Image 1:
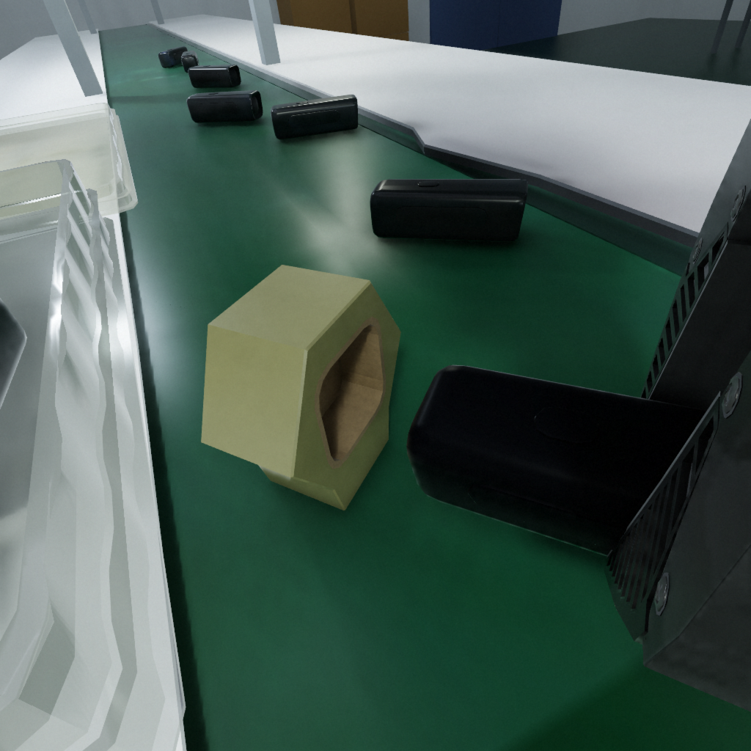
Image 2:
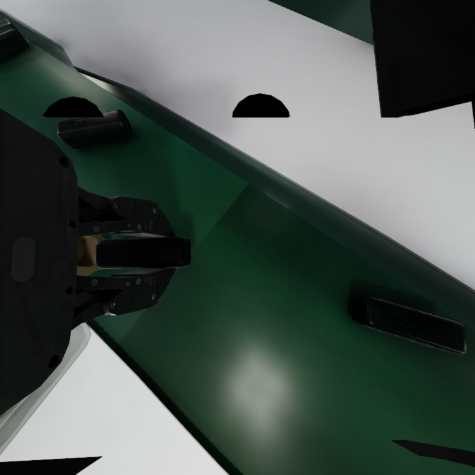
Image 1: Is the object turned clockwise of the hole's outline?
No.

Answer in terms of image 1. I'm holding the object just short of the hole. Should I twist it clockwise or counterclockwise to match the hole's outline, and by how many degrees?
Clockwise, 10 degrees.

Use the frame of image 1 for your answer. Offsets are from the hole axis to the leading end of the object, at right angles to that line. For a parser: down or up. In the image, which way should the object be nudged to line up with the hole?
up

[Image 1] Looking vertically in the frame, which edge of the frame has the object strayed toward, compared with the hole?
The bottom edge

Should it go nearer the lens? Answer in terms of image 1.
No

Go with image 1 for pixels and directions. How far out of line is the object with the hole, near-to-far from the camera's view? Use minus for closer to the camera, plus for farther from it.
-2.0 mm

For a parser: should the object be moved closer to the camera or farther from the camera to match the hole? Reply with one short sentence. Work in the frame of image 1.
It should be moved farther from the camera.

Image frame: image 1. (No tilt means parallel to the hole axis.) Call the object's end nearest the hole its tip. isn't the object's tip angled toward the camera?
no

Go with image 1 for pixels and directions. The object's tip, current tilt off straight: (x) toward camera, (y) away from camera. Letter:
y

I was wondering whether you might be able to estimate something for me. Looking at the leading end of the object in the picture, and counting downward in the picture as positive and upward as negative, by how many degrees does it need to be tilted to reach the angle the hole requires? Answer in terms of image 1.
-2°

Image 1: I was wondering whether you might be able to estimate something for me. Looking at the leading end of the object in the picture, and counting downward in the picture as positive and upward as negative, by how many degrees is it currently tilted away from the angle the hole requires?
+2°
